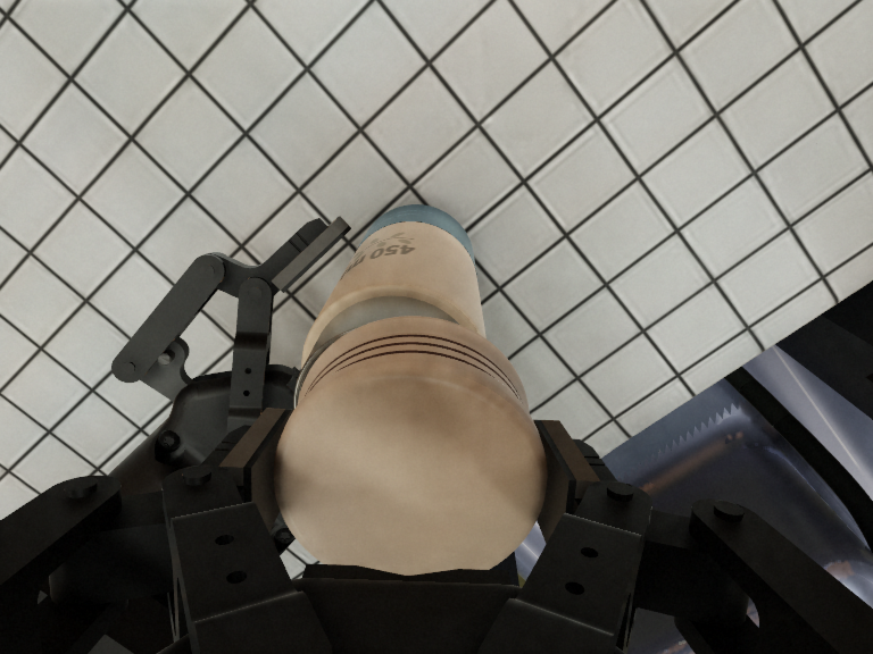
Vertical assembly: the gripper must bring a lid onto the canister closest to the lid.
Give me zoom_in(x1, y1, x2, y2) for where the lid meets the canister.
zoom_in(180, 150, 660, 630)
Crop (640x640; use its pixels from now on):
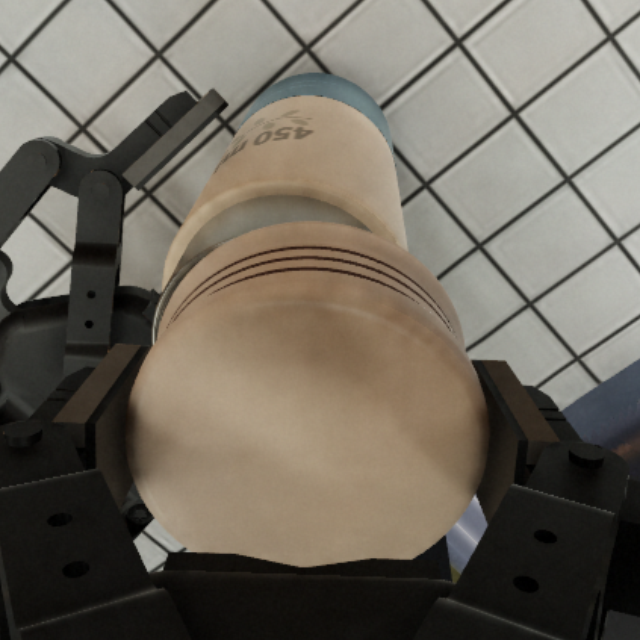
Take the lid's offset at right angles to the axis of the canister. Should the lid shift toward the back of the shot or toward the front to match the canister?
Toward the back
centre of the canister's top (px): [277, 350]
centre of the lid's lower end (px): [311, 362]
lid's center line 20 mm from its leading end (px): [309, 419]
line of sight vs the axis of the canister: 32°
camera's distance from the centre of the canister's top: 17.1 cm
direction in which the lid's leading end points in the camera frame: [-0.02, -0.38, 0.92]
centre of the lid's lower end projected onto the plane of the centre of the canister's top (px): [313, 342]
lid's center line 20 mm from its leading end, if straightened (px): [305, 419]
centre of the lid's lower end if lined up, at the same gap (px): [273, 371]
